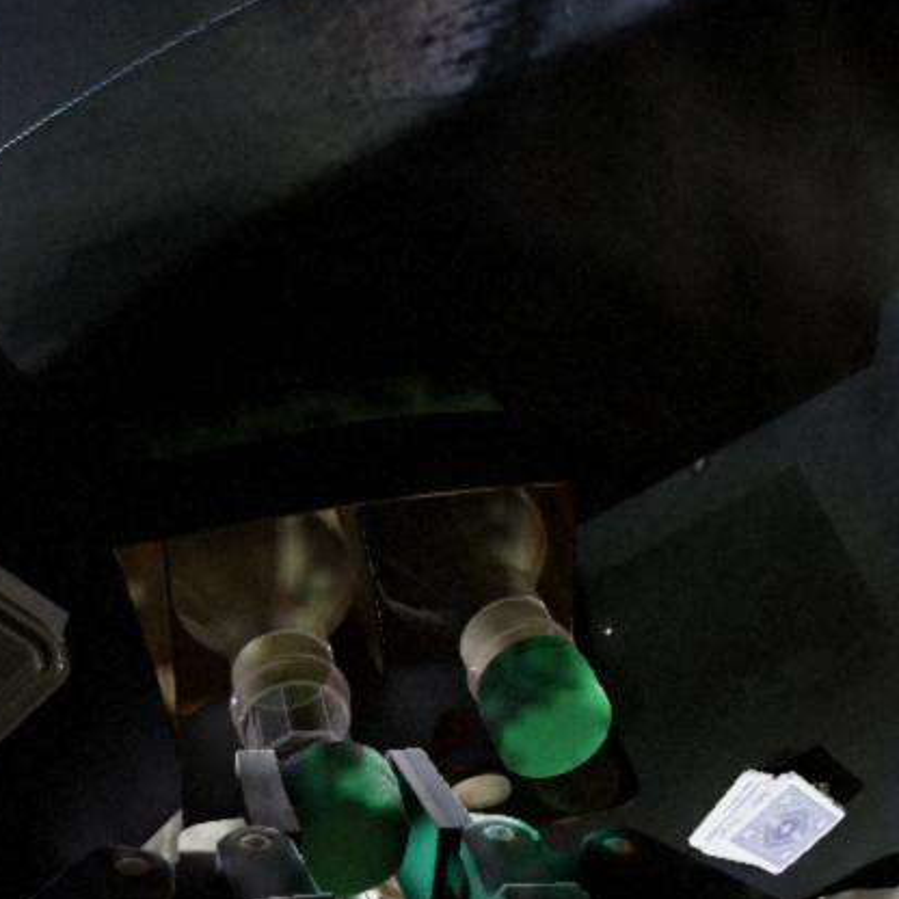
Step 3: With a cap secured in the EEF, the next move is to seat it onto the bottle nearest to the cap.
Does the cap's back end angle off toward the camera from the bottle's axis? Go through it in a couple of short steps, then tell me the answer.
If it were straight, the cap would be seen about 48° from end-on
It's seen about 41° from end-on
Its back end leans 48 - 41 = 7° toward the camera, so its leading end points away from the camera
Answer: yes
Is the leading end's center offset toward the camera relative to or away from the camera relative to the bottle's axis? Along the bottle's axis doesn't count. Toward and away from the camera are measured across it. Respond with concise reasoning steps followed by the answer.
Leading end at [331, 791], bottle at [303, 767]
Gap along the axis ≈ 4.7 mm
Pushed straight on, it lands at [327, 774]
Its miss has a component of 12.2 px away from the camera
Scale that way ≈ 3.45 px/mm
Offset = 12.2 / 3.45 = 3.5 mm
Answer: away
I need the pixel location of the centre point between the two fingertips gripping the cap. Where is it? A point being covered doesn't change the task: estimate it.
[327, 794]
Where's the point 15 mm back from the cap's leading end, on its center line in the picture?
[343, 844]
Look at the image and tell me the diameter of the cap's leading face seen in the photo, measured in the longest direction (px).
127 px
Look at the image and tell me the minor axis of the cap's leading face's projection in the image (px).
95 px
